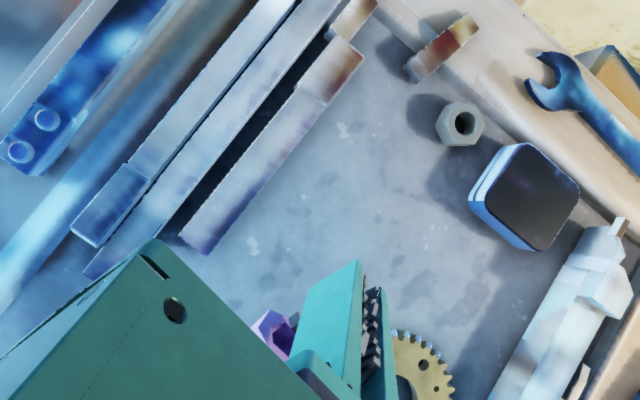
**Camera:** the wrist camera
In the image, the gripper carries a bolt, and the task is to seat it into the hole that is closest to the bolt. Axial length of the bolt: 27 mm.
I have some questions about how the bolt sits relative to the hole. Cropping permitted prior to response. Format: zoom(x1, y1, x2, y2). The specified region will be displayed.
zoom(230, 290, 330, 390)
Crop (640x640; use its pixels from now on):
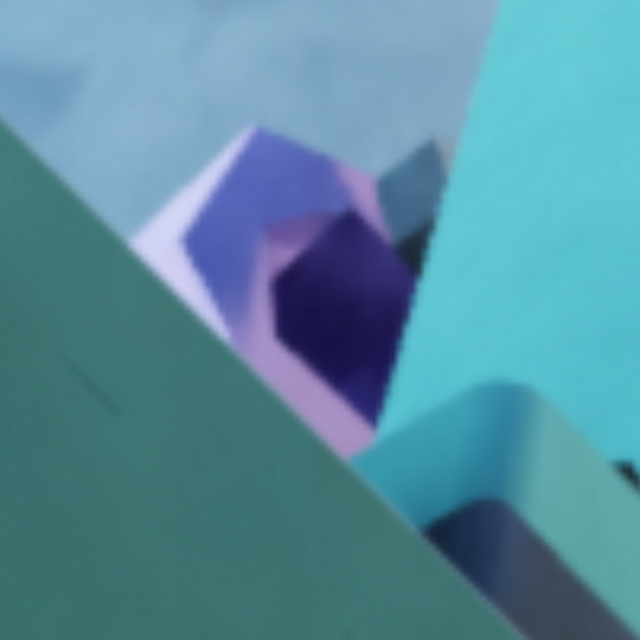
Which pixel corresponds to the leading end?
x=429, y=249
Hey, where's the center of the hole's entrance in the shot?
x=362, y=314
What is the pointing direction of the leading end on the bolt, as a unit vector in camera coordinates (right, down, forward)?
[-0.77, 0.62, 0.14]
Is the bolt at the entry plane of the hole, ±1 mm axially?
No
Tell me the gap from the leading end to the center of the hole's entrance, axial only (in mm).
5 mm
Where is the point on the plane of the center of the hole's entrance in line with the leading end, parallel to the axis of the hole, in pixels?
x=380, y=295
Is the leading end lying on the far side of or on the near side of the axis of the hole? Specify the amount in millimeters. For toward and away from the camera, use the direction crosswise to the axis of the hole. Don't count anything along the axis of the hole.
Far side, 3 mm
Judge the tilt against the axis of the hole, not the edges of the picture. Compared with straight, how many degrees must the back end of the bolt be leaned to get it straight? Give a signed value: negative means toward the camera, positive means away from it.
-14°
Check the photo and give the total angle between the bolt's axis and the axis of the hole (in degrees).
15°
